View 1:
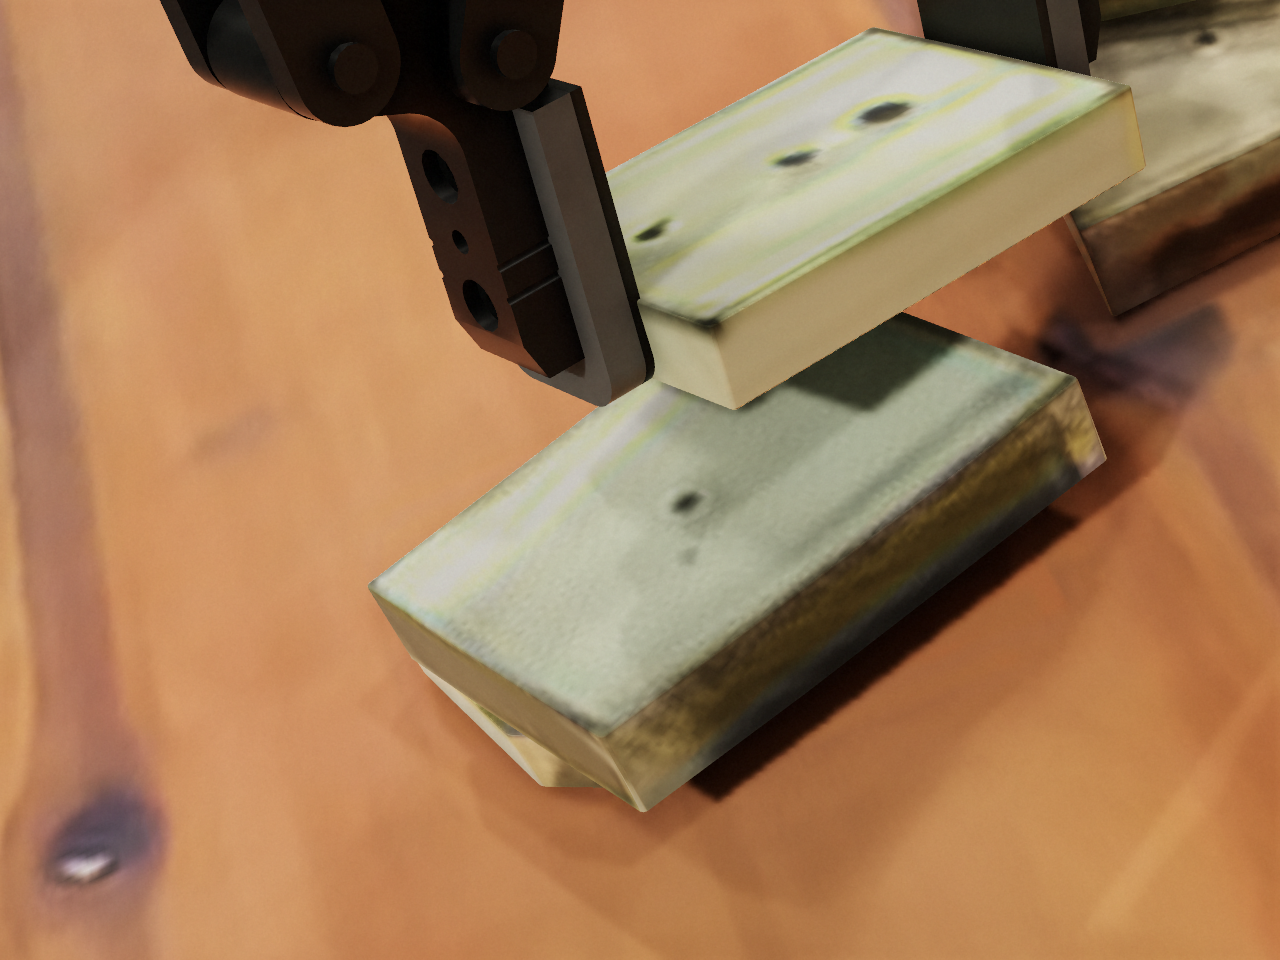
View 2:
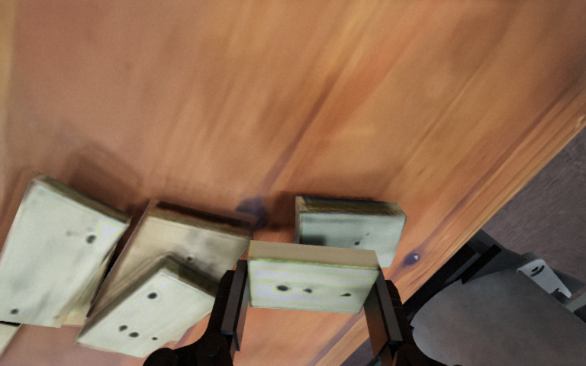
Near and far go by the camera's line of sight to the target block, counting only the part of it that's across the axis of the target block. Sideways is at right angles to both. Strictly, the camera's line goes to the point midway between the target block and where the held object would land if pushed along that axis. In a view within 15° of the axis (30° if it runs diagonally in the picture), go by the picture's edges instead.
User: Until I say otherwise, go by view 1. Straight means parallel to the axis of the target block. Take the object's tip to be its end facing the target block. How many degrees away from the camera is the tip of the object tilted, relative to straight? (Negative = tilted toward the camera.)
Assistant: -12°

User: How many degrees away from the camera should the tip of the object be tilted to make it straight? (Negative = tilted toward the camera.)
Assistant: 12°

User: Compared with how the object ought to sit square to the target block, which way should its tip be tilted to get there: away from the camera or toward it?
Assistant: Away from the camera

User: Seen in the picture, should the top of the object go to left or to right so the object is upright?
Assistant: left

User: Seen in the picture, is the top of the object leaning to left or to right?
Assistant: right

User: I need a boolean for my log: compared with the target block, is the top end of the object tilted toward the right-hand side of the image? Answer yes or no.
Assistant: yes

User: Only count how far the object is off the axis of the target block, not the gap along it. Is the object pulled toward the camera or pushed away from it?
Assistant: pushed

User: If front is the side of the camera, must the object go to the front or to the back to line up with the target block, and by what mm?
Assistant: To the front, 19.4 mm.

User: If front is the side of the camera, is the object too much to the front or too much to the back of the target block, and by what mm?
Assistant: Too much to the back, 19.4 mm.

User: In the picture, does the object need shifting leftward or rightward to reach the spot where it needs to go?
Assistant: It needs shifting leftward.

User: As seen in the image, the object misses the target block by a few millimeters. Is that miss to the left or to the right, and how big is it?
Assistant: To the right, 23.8 mm

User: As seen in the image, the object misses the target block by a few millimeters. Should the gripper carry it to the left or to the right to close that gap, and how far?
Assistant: To the left, 23.8 mm
